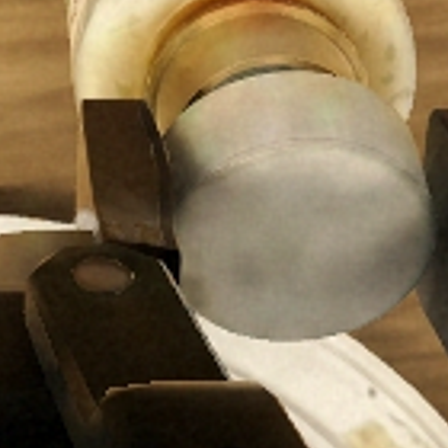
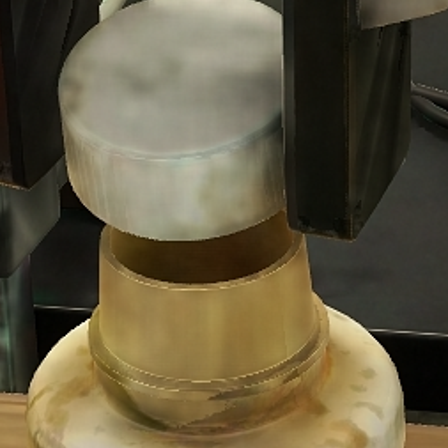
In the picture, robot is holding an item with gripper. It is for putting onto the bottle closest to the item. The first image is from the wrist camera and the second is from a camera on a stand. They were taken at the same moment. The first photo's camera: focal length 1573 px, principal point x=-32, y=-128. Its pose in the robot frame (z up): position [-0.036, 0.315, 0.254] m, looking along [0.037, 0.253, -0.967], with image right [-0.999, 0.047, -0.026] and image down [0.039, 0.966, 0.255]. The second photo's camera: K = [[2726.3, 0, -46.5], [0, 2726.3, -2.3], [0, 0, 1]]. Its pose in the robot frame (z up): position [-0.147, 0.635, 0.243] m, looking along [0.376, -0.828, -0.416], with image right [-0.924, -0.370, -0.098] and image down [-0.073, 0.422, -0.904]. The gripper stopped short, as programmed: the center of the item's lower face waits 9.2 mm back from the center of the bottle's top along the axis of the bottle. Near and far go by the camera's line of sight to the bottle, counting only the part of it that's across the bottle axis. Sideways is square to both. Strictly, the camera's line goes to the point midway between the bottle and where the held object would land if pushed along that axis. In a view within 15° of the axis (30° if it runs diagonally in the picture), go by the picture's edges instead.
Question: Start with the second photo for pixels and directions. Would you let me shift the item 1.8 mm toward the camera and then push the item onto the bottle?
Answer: No. Swing the item's rear end 4° right and 15° away from the camera, pivoting on its leading end. Then make that move, and push it straight on.
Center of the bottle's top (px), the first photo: x=273, y=150
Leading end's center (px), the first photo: x=281, y=173
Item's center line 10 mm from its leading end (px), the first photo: x=298, y=240
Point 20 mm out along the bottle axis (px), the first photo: x=306, y=237
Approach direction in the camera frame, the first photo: [0.03, -0.25, 0.97]
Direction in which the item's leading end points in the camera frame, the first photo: [0.00, -0.50, 0.87]
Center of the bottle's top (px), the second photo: x=201, y=234
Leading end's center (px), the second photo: x=195, y=151
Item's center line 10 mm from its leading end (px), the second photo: x=183, y=83
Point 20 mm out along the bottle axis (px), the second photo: x=190, y=70
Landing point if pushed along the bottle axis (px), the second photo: x=200, y=226
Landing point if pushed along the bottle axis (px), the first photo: x=267, y=136
